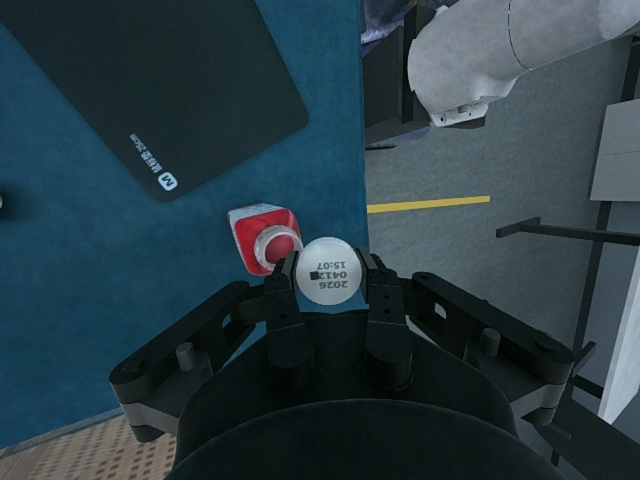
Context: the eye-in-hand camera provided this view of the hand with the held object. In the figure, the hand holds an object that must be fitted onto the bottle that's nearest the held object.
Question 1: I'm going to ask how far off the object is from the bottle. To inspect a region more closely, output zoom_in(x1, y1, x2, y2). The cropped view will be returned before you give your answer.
zoom_in(240, 190, 410, 360)
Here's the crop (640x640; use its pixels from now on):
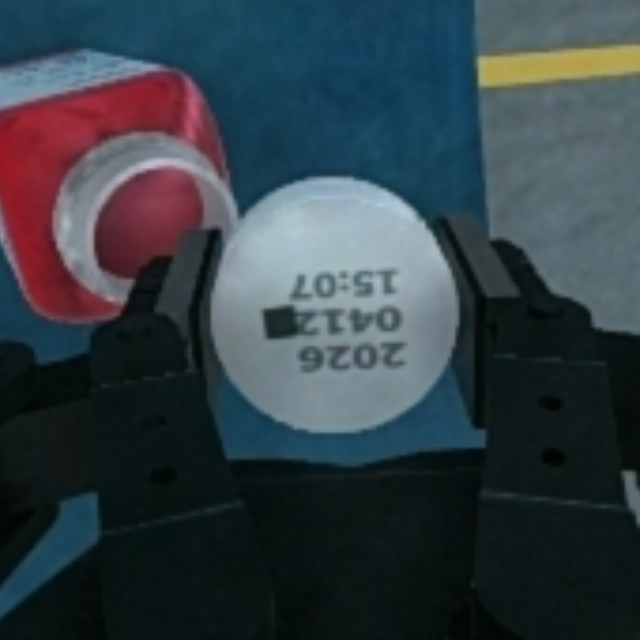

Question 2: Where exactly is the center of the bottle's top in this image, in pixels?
(165, 236)

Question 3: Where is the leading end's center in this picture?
(331, 288)

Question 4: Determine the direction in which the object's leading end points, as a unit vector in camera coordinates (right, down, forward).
[0.00, -0.17, 0.99]

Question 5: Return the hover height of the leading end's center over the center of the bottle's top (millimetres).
42.0

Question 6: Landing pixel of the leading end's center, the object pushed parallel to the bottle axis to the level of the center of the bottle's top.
(245, 233)
